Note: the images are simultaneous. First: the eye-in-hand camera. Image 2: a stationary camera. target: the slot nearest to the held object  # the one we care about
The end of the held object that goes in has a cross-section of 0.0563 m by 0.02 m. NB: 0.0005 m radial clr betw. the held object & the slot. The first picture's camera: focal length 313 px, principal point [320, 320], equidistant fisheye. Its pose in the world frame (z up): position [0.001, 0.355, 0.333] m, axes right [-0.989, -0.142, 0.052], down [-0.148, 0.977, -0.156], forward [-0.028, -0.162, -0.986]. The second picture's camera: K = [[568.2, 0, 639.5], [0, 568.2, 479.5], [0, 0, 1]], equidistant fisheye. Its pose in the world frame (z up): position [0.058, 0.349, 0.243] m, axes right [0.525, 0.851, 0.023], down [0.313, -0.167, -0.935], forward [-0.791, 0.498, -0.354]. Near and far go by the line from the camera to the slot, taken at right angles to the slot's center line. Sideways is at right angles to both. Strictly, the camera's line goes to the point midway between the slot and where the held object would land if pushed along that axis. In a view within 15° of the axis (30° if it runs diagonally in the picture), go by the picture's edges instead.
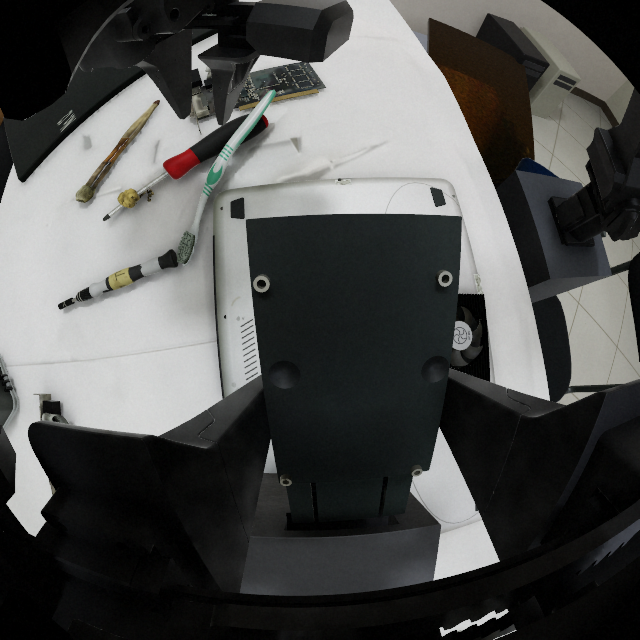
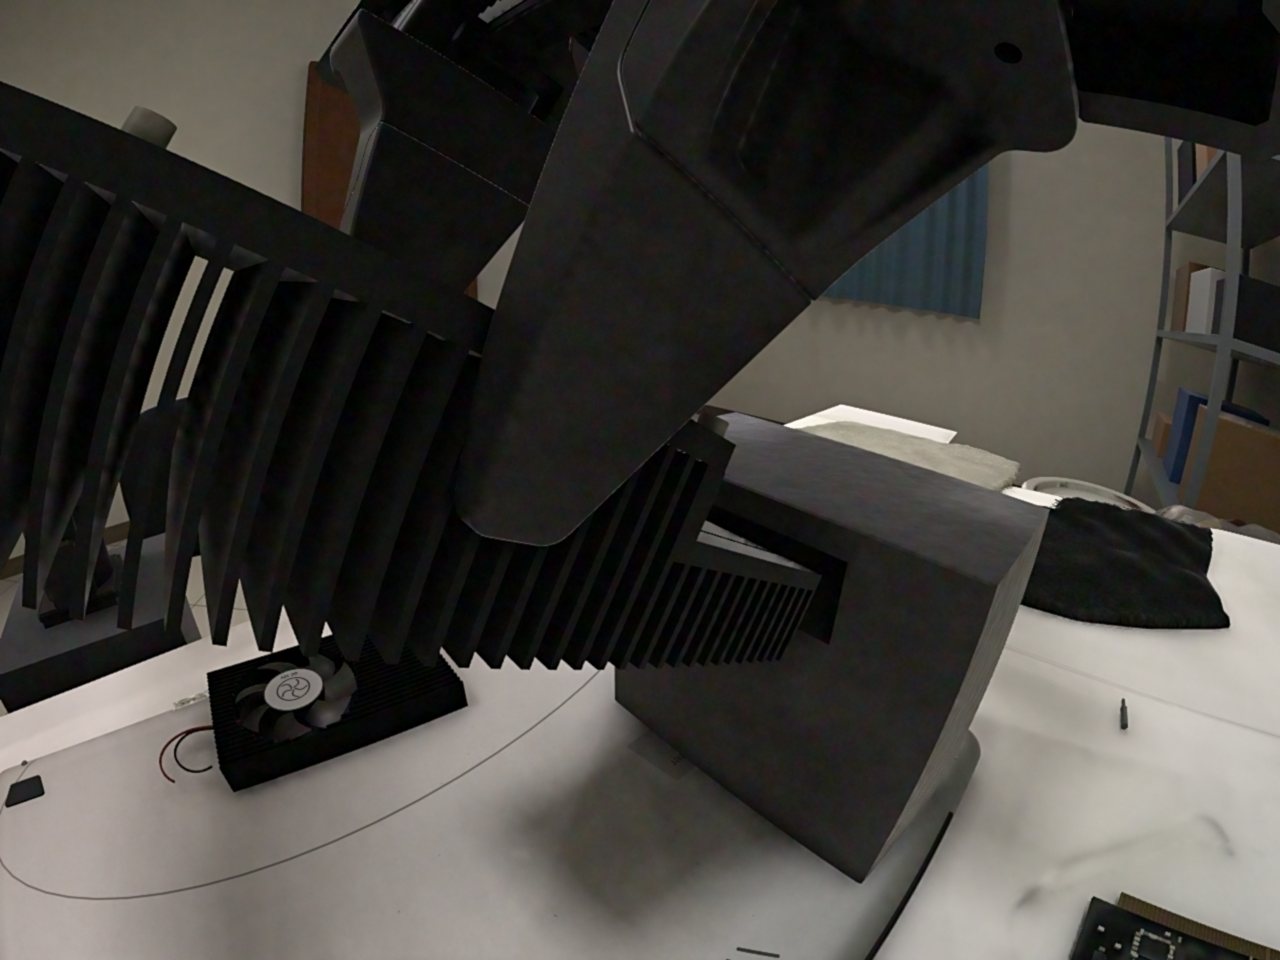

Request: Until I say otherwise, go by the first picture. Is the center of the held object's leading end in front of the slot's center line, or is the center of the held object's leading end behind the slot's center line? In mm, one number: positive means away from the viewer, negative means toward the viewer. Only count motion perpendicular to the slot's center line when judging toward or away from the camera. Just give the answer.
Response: 1.5
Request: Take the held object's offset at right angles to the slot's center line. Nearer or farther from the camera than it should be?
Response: farther
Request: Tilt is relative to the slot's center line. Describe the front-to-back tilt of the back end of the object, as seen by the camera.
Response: Leaning toward the camera
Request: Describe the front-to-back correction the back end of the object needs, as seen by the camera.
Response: Leaning away from the camera
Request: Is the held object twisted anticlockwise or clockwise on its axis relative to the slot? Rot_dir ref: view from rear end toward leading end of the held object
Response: Clockwise
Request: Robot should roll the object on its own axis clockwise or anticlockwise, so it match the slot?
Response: anticlockwise
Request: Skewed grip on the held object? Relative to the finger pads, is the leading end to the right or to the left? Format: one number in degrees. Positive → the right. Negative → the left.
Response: 0
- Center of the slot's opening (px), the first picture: [340, 520]
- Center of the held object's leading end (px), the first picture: [347, 505]
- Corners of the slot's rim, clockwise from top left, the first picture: [286, 512], [389, 507], [399, 523], [284, 530]
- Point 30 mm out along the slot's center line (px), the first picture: [341, 468]
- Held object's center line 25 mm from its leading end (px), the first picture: [348, 474]
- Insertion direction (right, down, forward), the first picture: [0.01, 0.99, -0.16]
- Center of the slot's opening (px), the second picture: [738, 557]
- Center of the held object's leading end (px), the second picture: [702, 566]
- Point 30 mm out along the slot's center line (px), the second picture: [642, 600]
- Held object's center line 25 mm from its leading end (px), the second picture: [635, 551]
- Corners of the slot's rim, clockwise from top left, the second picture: [659, 481], [847, 562], [829, 645], [657, 552]
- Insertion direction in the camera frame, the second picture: [0.76, -0.21, 0.61]
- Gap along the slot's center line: 8.5 mm
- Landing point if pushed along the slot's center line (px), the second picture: [726, 555]
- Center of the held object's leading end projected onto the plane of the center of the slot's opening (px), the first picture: [347, 518]
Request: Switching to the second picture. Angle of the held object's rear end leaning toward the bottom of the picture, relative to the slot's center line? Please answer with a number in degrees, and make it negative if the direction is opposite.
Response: -19
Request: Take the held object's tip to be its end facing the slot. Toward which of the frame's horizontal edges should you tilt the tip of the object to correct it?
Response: Toward the top edge
